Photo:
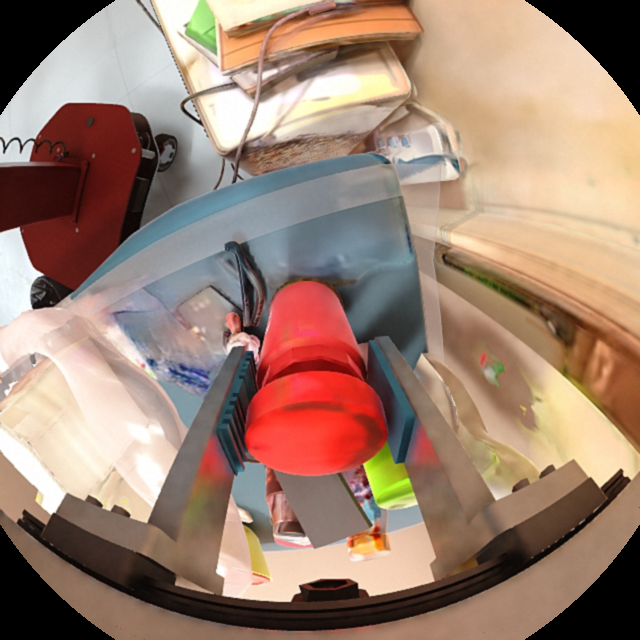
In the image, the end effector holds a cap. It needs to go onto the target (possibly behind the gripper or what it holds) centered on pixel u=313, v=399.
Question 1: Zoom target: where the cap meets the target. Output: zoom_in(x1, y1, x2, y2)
zoom_in(220, 280, 420, 480)
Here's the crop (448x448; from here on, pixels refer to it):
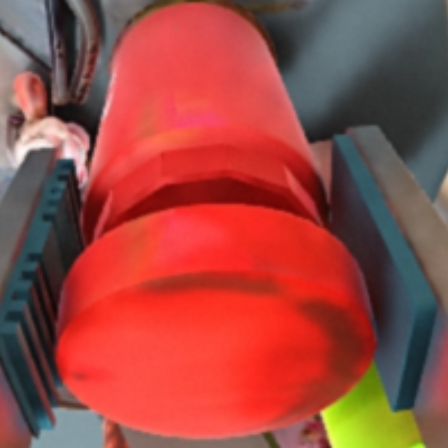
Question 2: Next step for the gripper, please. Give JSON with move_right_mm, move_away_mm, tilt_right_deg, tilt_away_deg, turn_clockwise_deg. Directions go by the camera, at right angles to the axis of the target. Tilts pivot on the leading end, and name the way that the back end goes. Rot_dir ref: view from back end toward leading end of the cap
{"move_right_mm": 0.1, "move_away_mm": 1.7, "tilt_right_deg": 1, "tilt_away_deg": -6, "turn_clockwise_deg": 0}
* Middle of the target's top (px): [210, 268]
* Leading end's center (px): [213, 310]
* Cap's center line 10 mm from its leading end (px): [217, 363]
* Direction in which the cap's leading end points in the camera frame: [-0.06, -0.51, 0.86]
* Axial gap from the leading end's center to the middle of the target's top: 12.0 mm
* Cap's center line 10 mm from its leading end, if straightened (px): [218, 359]
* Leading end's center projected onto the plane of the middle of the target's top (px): [209, 261]
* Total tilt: 6 deg
